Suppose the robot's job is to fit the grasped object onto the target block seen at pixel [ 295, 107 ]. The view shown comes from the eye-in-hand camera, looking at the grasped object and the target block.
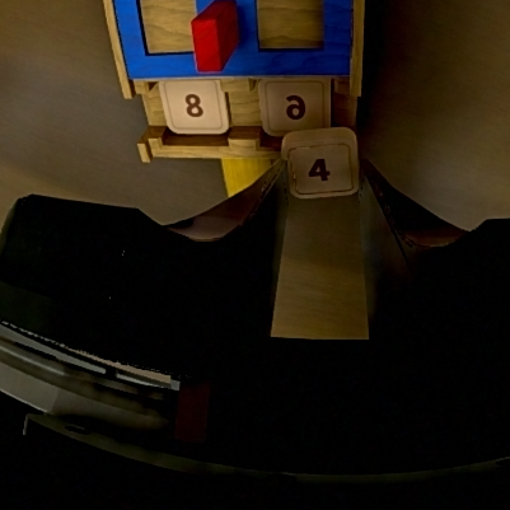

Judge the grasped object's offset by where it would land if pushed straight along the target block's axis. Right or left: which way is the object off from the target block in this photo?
It's off to the right.
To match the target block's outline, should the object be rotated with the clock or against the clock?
with
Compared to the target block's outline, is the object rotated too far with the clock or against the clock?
against
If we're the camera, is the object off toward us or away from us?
away from us
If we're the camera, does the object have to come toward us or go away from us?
toward us
